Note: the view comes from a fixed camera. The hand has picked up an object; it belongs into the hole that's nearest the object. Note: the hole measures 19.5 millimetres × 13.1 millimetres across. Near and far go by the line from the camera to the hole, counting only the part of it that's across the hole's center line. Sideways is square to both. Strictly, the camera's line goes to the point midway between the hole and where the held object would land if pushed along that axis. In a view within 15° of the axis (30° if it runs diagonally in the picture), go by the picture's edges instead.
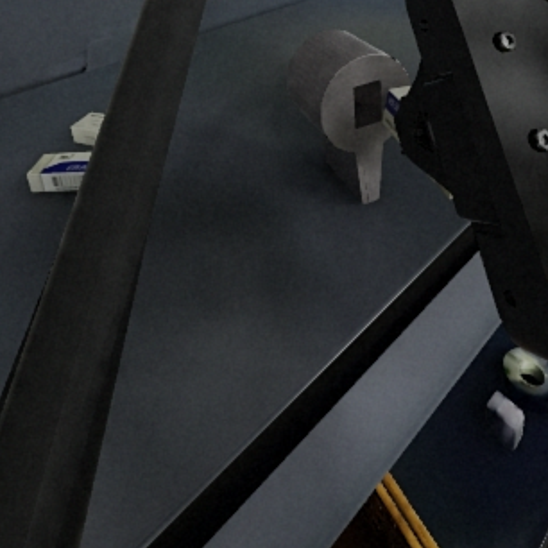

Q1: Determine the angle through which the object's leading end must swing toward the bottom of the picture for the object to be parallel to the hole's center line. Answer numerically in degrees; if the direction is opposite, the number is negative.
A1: 8
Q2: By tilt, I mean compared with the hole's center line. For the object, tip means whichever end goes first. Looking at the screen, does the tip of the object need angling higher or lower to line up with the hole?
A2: Lower
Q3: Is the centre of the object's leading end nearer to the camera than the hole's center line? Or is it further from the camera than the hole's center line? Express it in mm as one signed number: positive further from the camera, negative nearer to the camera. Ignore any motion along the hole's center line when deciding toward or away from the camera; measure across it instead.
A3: 8
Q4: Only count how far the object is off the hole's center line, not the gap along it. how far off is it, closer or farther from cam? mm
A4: farther, 8 mm
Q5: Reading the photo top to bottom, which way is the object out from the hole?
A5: Toward the top
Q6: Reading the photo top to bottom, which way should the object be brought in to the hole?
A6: Toward the bottom
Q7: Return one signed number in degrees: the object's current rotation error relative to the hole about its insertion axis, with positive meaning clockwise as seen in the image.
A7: 6
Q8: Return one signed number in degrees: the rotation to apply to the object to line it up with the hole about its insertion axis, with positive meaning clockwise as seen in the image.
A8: -6
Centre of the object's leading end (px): [395, 104]
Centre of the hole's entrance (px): [367, 104]
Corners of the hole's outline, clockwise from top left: [353, 87], [380, 79], [381, 120], [355, 129]
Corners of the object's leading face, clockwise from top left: [387, 88], [410, 84], [402, 119], [381, 123]
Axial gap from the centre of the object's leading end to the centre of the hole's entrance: 4 mm
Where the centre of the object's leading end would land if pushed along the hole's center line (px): [389, 99]
